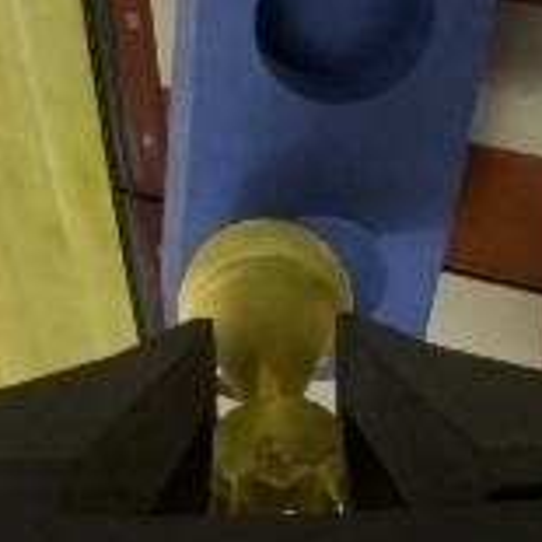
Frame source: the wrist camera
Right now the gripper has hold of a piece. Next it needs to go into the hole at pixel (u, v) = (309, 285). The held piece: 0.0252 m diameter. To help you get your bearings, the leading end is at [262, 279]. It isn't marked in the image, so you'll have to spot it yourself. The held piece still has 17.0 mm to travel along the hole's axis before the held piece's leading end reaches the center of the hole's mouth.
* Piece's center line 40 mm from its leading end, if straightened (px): [313, 471]
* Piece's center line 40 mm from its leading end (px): [280, 483]
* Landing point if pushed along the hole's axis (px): [246, 220]
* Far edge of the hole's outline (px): [326, 345]
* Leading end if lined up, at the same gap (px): [329, 346]
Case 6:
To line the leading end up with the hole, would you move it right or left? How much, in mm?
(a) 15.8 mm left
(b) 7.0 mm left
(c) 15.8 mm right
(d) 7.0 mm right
d
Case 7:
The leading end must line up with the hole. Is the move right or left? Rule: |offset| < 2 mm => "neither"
Right
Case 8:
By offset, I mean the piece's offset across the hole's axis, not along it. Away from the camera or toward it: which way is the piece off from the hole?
toward
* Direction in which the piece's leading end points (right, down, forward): [-0.04, -0.54, 0.84]
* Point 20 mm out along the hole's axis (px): [333, 358]
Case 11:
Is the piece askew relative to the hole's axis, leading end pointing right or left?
Right
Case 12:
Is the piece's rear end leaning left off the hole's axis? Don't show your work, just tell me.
Yes
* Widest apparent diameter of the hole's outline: 163 px
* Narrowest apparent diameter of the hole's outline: 129 px
